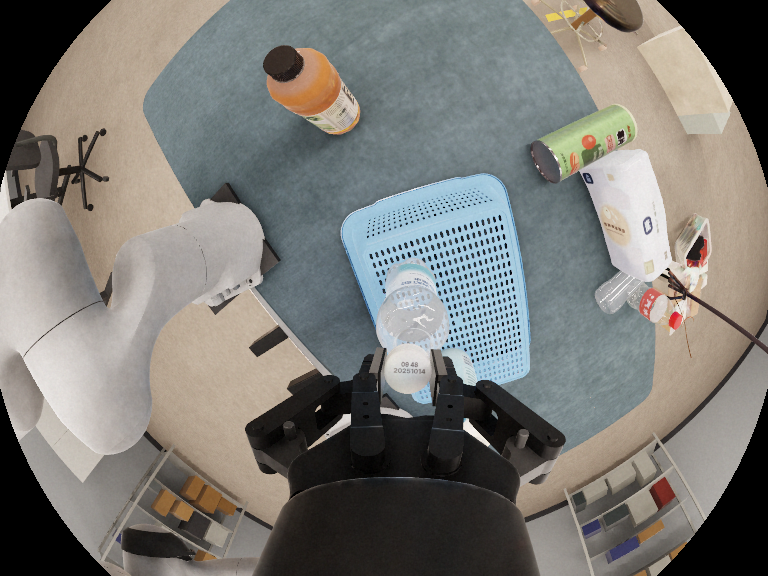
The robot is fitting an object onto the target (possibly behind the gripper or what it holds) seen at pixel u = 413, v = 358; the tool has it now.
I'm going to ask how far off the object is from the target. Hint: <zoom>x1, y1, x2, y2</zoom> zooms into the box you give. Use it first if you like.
<zoom>350, 300, 450, 400</zoom>
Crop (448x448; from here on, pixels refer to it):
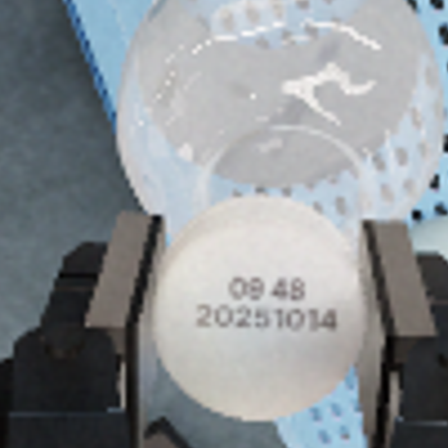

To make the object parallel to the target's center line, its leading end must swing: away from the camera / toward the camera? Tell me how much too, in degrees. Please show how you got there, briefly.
If it were straight, the object would be seen about 38° from end-on
It's seen about 13° from end-on
Its back end leans 38 - 13 = 25° toward the camera, so its leading end points away from the camera
=> 25° toward

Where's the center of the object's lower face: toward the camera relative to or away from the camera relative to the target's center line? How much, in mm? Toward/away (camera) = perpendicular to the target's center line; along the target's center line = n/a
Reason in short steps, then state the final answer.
Leading end at (258, 296), target at (286, 263)
Gap along the axis ≈ 8.7 mm
Pushed straight on, it lands at (258, 261)
Its miss has a component of 2.3 px toward the camera
Scale that way ≈ 5.28 px/mm
Offset = 2.3 / 5.28 = 0.4 mm
=> 0.4 mm toward

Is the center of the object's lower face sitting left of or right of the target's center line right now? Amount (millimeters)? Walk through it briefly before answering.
Leading end at (258, 296), target at (286, 263)
Gap along the axis ≈ 8.7 mm
Pushed straight on, it lands at (258, 261)
Its miss has a component of 27.9 px left
Scale that way ≈ 6.6 px/mm
Offset = 27.9 / 6.6 = 4.2 mm
=> 4.2 mm left

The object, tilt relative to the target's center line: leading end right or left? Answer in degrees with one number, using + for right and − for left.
-1
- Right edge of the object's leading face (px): (363, 292)
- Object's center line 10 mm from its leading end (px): (259, 313)
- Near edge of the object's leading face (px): (255, 194)
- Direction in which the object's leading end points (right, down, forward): [0.08, 0.05, 1.00]
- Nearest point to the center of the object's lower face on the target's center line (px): (287, 298)
